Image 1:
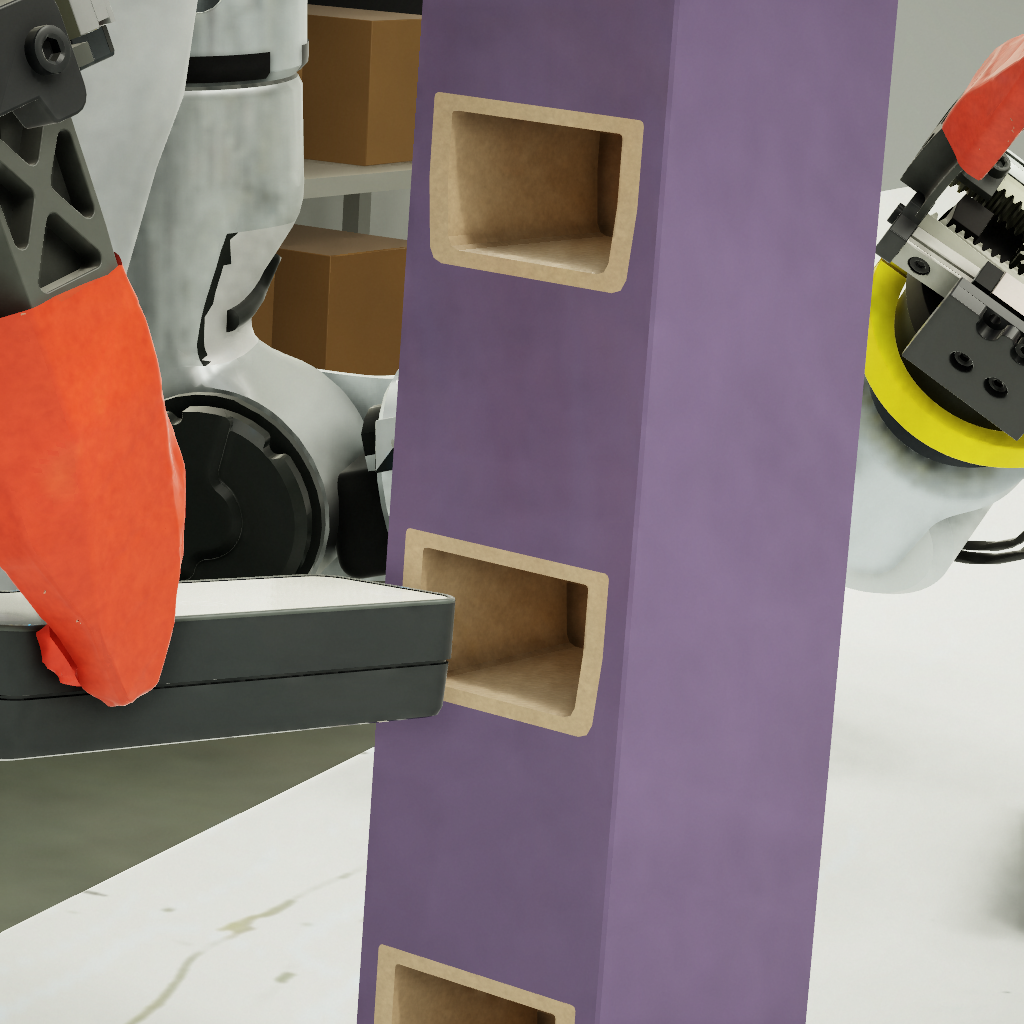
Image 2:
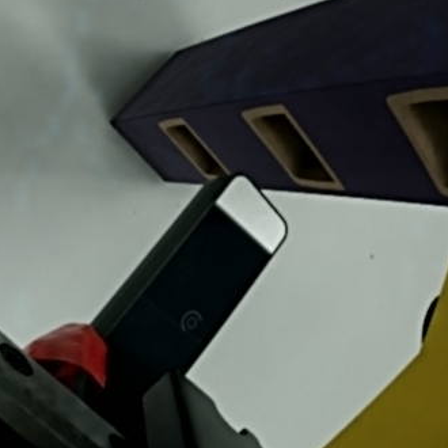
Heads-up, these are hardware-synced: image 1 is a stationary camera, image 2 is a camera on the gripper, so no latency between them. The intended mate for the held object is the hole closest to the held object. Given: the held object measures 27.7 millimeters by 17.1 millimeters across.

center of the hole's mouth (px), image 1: x=499, y=632
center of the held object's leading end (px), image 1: x=391, y=642
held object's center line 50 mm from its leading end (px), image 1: x=144, y=662
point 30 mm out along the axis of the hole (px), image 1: x=368, y=662
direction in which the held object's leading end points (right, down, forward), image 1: [0.63, -0.02, 0.78]
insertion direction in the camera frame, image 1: [0.61, -0.12, 0.78]
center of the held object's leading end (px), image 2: x=252, y=199
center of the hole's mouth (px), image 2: x=291, y=149
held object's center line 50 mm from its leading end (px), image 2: x=156, y=323
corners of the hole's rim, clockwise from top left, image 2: x=247, y=117, x=284, y=113, x=335, y=182, x=297, y=180
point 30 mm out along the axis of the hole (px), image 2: x=239, y=216
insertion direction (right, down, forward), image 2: [0.64, -0.74, 0.18]
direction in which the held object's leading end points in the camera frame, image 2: [0.62, -0.73, 0.28]
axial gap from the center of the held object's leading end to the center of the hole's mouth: 23.7 mm
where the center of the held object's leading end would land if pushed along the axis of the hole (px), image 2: x=292, y=146
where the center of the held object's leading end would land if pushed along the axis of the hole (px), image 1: x=494, y=620

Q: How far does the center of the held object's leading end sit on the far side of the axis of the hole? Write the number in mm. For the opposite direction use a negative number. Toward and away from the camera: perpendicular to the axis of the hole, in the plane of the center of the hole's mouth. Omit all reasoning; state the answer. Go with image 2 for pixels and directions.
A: -2.1

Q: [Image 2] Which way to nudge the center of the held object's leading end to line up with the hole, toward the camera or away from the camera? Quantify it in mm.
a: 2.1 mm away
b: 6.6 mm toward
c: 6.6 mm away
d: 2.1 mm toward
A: a

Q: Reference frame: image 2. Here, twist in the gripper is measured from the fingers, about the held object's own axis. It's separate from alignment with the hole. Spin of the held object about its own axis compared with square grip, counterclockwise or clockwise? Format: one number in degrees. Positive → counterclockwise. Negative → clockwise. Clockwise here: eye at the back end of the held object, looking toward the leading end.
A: -10

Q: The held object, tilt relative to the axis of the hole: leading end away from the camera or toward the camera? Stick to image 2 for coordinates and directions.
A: away

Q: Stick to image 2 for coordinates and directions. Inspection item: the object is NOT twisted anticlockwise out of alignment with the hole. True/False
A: False

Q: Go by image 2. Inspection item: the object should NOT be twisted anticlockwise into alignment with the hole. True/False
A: True
